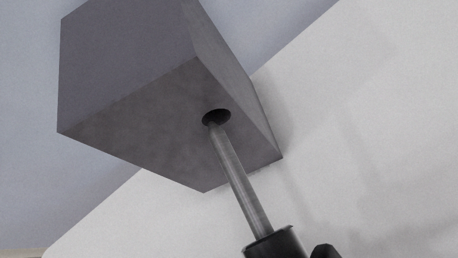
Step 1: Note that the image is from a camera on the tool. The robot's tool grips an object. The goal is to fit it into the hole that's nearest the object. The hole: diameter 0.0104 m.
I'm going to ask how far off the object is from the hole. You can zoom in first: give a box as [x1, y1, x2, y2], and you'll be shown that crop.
[150, 60, 280, 190]
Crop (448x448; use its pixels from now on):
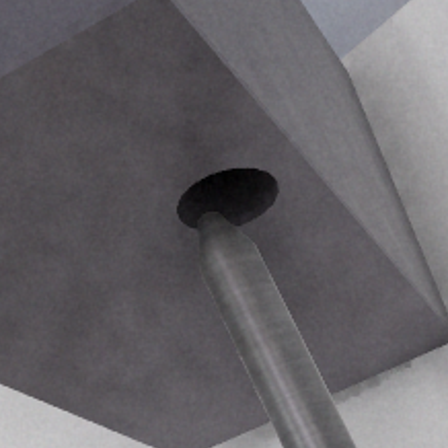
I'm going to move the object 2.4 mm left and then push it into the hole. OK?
No. That move goes the wrong way. Tilt the object's back end 9° left and 10° to the near side, pivoting on its leading end. Move the object 2.4 mm right. Then guide it straight in.
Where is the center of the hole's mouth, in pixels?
[228, 200]
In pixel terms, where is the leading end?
[207, 215]
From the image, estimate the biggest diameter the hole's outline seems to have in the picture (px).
105
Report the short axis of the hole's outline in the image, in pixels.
57
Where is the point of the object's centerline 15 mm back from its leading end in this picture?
[271, 348]
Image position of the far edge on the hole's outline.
[235, 227]
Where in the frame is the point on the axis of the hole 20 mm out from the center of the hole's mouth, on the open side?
[283, 381]
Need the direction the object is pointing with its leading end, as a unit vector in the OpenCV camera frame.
[-0.42, -0.84, 0.34]
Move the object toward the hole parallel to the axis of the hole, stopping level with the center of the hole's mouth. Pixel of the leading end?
[205, 209]
